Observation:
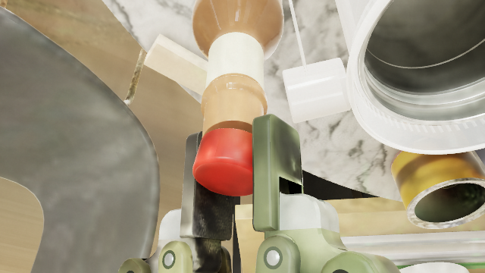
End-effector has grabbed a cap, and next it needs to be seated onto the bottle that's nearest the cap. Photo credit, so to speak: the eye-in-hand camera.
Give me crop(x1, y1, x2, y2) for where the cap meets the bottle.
crop(170, 70, 290, 190)
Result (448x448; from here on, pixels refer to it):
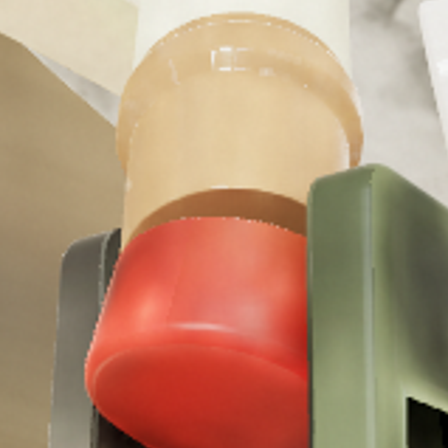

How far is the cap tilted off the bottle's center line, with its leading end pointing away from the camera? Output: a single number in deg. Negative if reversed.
-10

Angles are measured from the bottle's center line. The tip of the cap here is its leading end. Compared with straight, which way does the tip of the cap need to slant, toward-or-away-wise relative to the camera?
Away from the camera

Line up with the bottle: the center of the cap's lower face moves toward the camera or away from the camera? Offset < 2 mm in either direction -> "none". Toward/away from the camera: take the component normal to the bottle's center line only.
none

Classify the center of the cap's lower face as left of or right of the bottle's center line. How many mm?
Right, 0.5 mm

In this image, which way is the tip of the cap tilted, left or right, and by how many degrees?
Right, 8 degrees

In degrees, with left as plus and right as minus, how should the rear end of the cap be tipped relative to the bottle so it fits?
-8°
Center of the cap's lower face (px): (241, 296)
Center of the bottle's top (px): (236, 274)
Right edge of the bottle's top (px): (354, 275)
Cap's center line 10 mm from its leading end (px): (225, 388)
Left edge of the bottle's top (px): (117, 273)
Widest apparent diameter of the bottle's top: 233 px
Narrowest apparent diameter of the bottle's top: 161 px
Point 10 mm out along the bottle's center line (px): (235, 353)
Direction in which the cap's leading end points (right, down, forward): [0.13, -0.81, 0.57]
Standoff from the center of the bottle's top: 2.9 mm
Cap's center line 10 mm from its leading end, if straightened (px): (241, 378)
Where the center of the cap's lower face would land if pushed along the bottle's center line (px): (241, 274)
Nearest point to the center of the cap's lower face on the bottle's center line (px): (236, 296)
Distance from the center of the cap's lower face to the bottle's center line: 0.5 mm
